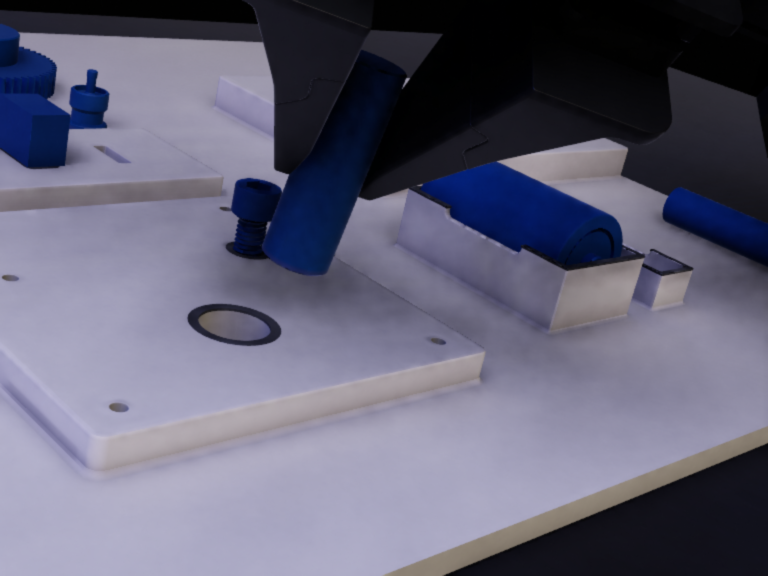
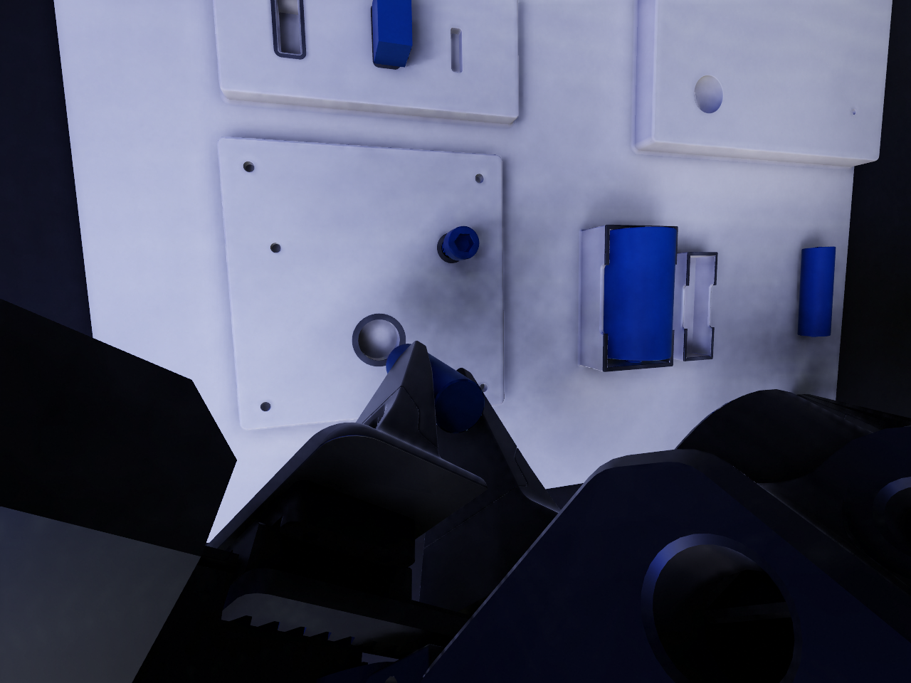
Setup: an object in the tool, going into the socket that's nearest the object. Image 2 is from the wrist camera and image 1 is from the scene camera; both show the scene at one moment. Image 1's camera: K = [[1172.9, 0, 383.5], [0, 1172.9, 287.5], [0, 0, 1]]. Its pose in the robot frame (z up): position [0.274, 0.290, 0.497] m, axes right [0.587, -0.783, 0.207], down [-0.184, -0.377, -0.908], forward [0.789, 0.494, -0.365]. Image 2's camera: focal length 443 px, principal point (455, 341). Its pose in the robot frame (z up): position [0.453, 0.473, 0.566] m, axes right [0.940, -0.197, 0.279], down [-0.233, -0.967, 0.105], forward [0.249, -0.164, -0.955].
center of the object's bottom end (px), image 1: (294, 260)
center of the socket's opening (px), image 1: (234, 324)
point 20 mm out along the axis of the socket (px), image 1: (248, 245)
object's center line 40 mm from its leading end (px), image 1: (357, 99)
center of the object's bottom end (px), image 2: (406, 364)
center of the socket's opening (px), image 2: (379, 340)
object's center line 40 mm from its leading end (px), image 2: (447, 396)
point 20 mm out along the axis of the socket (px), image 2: (385, 345)
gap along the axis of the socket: 18.8 mm
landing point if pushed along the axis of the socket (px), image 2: (398, 357)
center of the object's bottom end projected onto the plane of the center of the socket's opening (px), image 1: (280, 333)

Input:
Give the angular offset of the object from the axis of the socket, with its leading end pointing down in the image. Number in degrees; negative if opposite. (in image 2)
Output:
-6

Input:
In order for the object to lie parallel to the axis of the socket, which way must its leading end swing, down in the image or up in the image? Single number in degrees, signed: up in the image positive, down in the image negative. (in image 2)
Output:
-6

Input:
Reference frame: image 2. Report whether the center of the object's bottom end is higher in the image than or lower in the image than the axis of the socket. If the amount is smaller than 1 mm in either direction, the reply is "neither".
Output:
lower

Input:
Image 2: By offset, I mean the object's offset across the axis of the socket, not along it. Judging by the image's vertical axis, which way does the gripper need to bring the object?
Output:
Up

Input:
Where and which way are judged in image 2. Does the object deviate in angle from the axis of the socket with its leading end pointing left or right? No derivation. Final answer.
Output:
left

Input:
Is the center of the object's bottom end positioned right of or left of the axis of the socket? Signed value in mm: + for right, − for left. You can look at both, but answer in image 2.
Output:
7.8

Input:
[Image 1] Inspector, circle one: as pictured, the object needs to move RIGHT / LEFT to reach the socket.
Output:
Left

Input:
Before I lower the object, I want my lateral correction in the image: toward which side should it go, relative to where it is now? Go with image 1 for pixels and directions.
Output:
The left.
